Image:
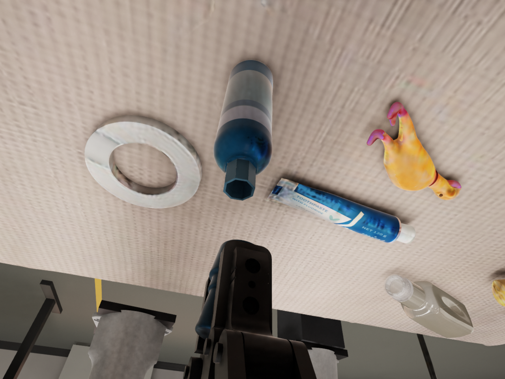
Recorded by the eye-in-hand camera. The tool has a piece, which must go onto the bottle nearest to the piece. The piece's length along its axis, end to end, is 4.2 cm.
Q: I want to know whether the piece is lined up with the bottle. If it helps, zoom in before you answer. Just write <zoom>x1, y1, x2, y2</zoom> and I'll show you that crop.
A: <zoom>160, 130, 320, 290</zoom>
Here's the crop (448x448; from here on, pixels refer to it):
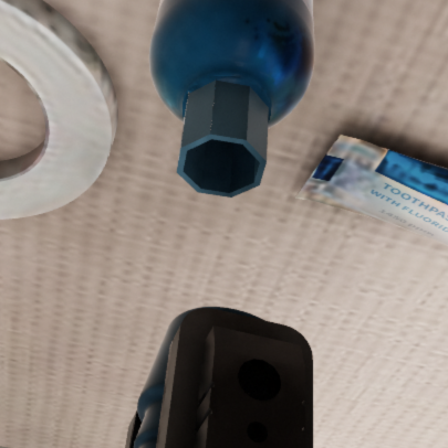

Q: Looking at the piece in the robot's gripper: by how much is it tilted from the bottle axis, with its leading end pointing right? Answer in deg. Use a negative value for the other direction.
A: 12

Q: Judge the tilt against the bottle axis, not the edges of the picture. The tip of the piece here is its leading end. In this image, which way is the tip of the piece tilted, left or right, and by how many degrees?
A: Right, 12 degrees

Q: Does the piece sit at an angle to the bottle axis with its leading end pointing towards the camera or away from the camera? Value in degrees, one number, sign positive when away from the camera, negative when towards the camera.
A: 4

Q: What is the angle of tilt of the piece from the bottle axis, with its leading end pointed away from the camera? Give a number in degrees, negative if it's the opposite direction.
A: 4

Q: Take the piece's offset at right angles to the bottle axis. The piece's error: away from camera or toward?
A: Away from the camera.

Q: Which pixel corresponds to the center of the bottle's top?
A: (220, 167)

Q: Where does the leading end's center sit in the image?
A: (231, 346)

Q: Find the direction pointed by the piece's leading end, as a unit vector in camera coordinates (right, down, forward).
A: [0.24, -0.65, 0.73]

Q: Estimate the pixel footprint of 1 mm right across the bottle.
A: 4.8

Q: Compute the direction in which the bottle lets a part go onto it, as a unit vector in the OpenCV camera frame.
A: [0.04, -0.72, 0.69]

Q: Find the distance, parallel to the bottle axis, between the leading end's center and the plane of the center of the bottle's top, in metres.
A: 0.037 m

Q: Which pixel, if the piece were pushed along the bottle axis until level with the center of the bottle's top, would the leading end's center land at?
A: (243, 194)
